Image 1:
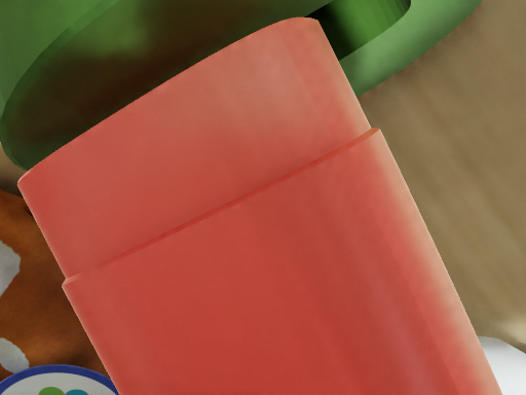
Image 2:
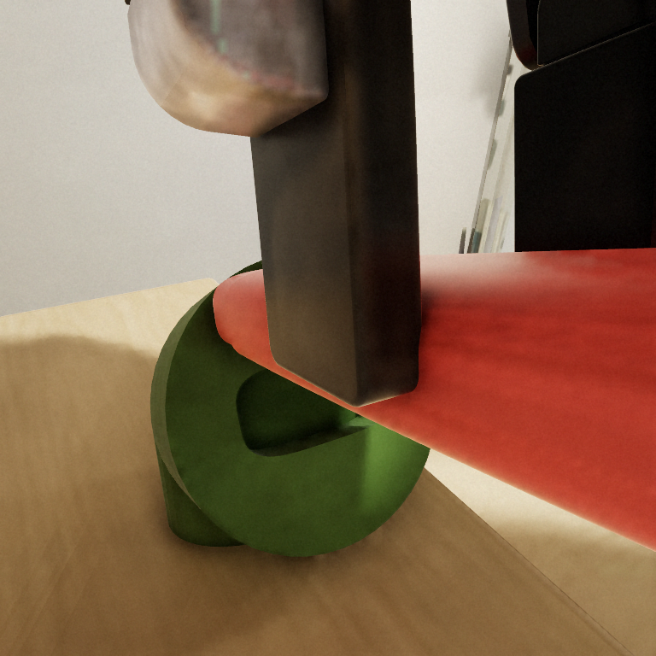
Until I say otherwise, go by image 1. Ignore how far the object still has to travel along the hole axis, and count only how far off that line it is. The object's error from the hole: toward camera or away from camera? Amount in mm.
Toward camera, 21.4 mm.
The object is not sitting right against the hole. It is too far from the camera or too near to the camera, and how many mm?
Too near to the camera, by 21.4 mm.
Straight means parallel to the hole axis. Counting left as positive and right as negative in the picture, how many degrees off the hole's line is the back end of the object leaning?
-3°
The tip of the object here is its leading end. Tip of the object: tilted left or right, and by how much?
Left by 3°
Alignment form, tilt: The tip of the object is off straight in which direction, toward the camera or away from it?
The tip is off straight by 12° toward the camera.
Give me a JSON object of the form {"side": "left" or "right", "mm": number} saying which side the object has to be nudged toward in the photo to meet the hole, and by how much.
{"side": "right", "mm": 14.7}
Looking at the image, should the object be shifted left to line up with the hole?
No
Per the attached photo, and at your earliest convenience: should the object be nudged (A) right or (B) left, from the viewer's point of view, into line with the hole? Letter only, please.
A
